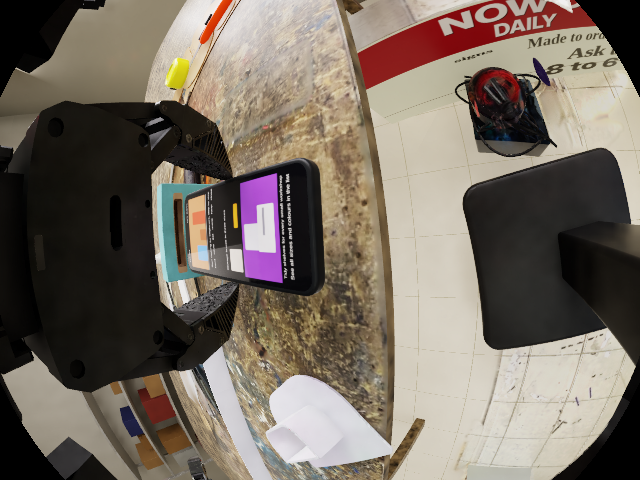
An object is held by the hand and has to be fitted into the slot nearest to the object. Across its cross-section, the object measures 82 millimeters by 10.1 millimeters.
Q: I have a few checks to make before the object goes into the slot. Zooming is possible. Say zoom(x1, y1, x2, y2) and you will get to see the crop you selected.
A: zoom(140, 160, 340, 360)
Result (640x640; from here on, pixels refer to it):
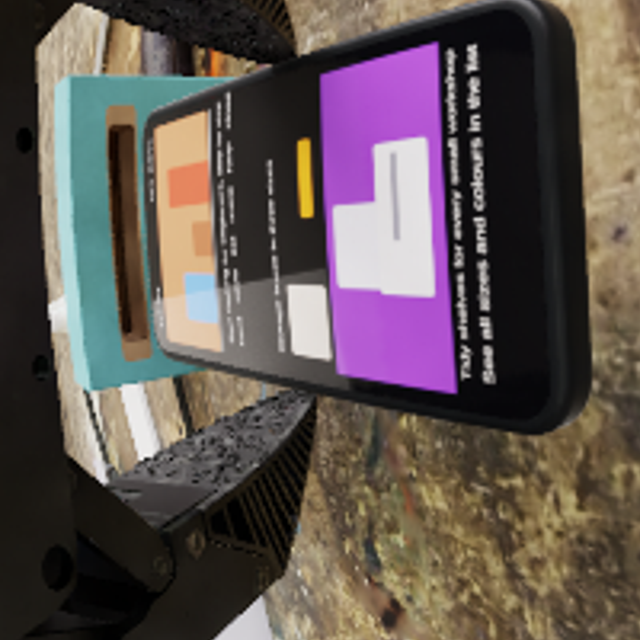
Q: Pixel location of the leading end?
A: (156, 234)
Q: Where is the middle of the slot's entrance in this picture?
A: (126, 233)
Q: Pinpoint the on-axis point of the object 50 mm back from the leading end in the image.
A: (225, 230)
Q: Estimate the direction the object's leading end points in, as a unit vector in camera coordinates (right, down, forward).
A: [-0.82, 0.00, 0.57]
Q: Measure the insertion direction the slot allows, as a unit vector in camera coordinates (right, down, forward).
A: [-0.77, -0.02, 0.64]
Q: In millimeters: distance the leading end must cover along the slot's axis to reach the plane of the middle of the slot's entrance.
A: Can't tell exactly from this far: roughly 19 to 51 mm. A closer look would settle it.
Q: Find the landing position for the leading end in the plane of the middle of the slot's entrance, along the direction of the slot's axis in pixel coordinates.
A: (126, 234)
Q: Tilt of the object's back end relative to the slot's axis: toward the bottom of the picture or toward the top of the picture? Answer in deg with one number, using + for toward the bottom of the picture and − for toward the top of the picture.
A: -1
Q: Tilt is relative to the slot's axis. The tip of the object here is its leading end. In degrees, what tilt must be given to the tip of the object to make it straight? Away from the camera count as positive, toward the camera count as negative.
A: +5°
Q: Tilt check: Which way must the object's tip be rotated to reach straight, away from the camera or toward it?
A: The tip must be rotated 5° away from the camera.
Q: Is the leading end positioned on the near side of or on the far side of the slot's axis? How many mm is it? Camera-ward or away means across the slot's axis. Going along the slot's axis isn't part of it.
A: Far side, 0.1 mm
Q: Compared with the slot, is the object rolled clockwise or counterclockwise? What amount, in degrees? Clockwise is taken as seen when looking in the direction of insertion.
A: Clockwise, 1°
